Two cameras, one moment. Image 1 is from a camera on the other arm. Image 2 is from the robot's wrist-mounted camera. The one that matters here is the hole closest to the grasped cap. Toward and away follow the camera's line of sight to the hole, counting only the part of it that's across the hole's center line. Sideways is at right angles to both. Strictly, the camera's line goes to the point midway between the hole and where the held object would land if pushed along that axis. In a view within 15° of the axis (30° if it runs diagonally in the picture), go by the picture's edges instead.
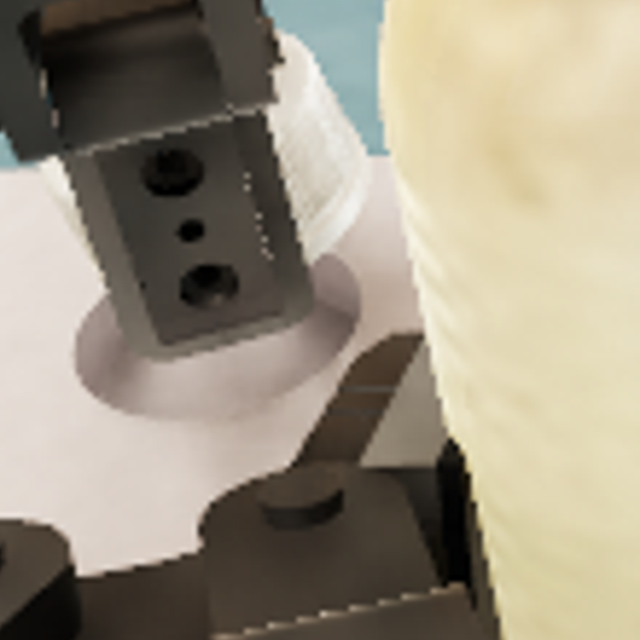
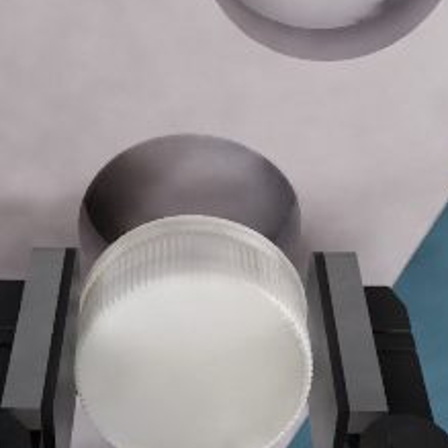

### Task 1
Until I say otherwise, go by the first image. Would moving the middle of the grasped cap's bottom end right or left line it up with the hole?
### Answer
Left
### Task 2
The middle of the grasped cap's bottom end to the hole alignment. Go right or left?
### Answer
Left
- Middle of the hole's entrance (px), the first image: [219, 323]
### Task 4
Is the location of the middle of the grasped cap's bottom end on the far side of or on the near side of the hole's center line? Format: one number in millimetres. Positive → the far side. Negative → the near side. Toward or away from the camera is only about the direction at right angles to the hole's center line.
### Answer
0.3
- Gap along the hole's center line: 16.5 mm
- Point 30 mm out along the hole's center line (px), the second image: [191, 349]
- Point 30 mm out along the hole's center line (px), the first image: [164, 141]
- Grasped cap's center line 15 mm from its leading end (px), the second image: [194, 368]
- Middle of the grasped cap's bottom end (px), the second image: [192, 318]
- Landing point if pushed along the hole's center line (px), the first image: [262, 309]
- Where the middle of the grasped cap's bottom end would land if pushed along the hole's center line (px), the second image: [192, 255]
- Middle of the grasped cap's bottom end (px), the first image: [234, 213]
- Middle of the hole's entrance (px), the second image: [190, 228]
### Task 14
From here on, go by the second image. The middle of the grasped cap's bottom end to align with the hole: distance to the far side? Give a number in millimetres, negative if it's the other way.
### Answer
-5.7
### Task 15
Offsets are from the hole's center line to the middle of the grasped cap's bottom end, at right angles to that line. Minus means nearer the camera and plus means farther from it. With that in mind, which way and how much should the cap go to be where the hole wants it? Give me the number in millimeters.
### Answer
-5.7 mm
